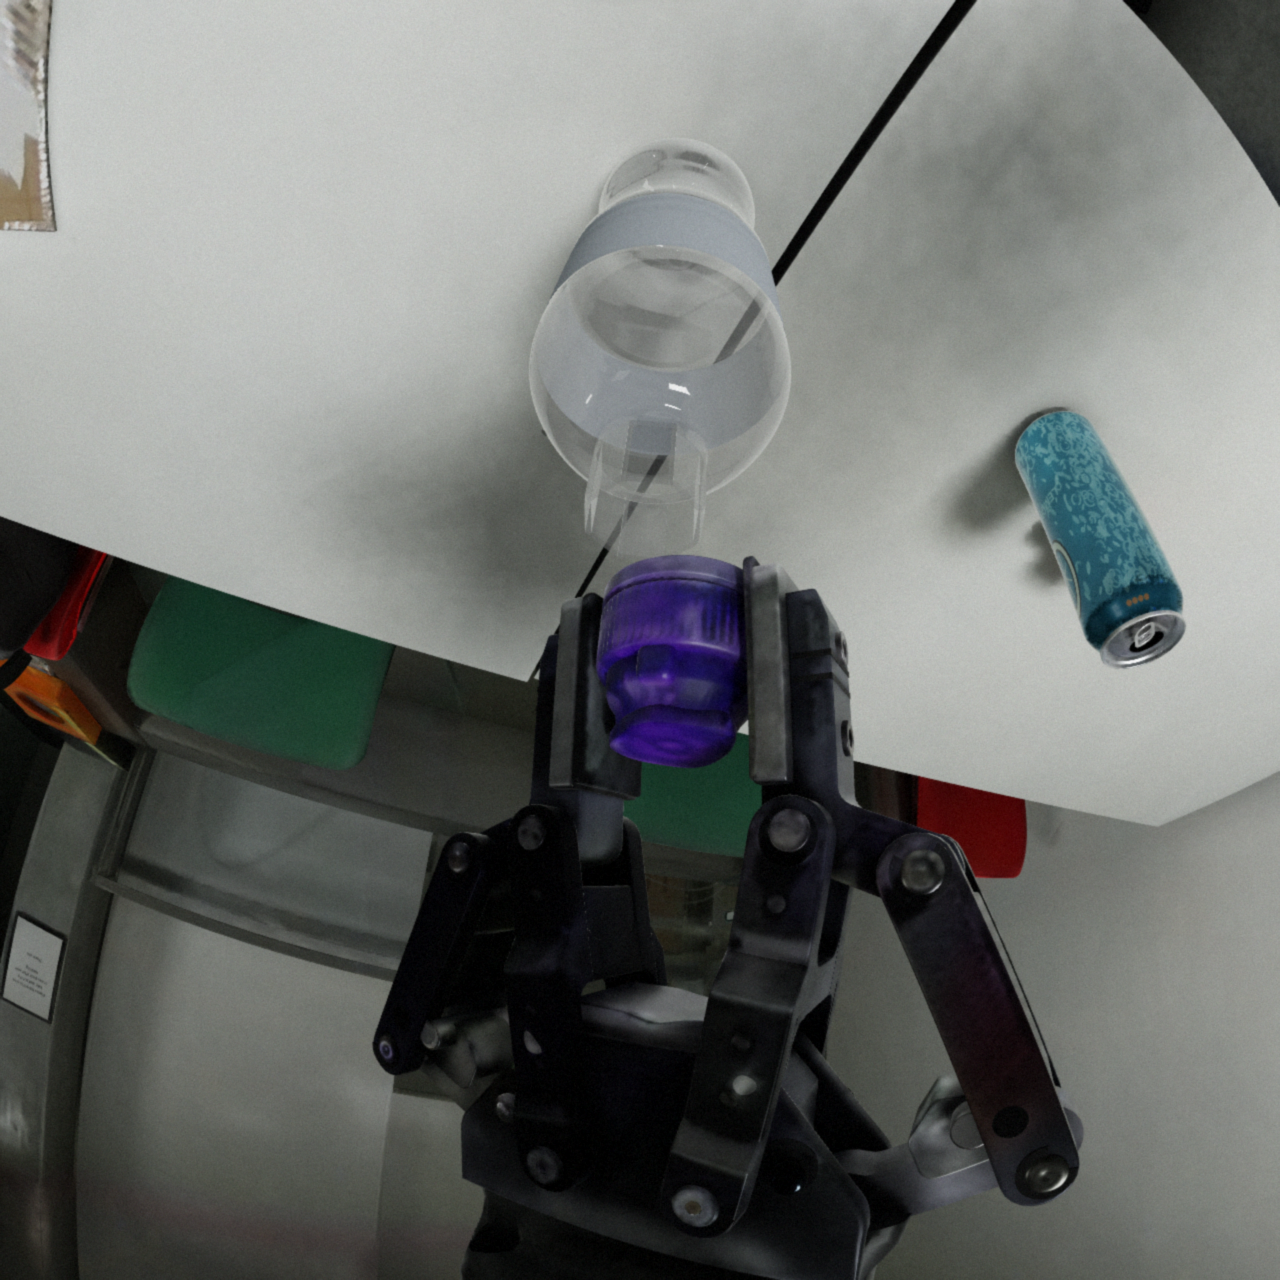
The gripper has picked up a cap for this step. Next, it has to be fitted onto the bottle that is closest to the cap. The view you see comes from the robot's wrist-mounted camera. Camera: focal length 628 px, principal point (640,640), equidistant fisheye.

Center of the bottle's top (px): (642,521)
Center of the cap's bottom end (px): (688,604)
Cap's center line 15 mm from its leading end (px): (682,675)
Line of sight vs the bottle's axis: 46 degrees
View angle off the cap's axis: 59 degrees
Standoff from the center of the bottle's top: 21.6 mm

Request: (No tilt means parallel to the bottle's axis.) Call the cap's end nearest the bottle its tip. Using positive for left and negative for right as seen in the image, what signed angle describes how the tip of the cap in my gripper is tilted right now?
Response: -2°

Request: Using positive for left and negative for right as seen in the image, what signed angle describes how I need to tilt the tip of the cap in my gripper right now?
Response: 2°

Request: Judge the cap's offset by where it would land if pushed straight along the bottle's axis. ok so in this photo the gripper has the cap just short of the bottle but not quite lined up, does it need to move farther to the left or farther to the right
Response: farther to the left

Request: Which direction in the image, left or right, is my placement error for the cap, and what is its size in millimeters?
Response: Right, 10.4 mm

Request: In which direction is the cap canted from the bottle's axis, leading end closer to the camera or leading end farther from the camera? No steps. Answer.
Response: Closer

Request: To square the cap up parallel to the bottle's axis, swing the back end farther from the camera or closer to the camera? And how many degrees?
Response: 5 degrees closer

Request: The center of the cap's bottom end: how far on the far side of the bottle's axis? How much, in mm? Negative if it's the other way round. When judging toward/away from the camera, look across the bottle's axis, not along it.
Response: -1.0
